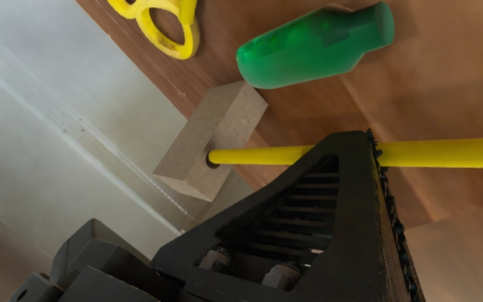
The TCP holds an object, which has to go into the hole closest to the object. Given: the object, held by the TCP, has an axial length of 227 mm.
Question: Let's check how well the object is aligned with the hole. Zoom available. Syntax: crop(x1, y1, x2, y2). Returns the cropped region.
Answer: crop(170, 90, 270, 190)
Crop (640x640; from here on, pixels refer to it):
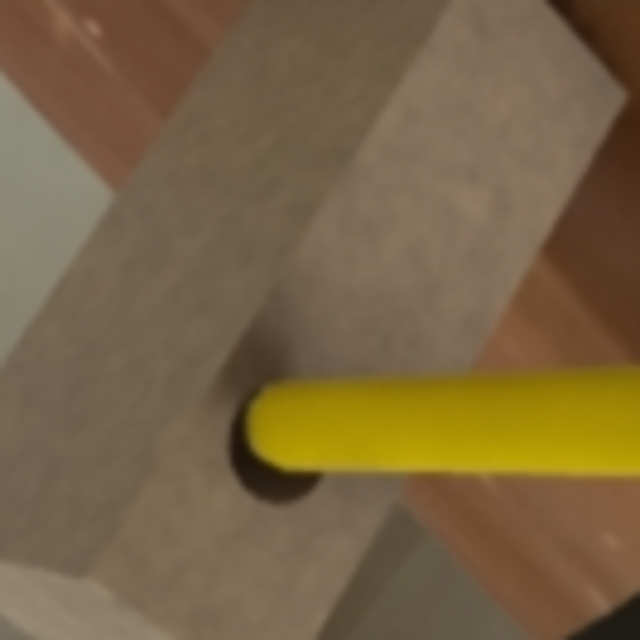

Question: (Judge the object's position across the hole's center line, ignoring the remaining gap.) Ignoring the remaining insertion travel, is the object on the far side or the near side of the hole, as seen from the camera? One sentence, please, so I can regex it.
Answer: It is on the near side.

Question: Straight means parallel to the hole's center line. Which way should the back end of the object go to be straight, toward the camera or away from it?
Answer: Toward the camera, by 3°.

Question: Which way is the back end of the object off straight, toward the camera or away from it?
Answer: Away from the camera, by 3°.

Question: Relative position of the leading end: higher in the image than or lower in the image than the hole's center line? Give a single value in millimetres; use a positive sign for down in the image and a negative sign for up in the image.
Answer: -2

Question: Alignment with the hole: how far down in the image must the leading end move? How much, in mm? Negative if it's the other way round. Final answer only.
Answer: +2

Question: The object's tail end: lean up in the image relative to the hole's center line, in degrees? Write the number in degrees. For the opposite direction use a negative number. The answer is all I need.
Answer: +3

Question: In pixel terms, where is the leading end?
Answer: (271, 424)

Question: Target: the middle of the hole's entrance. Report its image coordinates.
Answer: (280, 444)

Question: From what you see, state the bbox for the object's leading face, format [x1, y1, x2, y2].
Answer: [239, 385, 302, 464]

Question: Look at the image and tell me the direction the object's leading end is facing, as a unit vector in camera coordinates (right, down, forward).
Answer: [-0.66, 0.01, 0.75]

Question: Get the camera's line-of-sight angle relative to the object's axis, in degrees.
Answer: 36 degrees

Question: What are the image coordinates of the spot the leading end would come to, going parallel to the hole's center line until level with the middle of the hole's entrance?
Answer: (262, 424)

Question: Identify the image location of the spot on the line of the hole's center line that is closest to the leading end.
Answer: (288, 444)

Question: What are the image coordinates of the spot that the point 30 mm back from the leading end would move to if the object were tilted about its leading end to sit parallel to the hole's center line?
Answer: (482, 442)
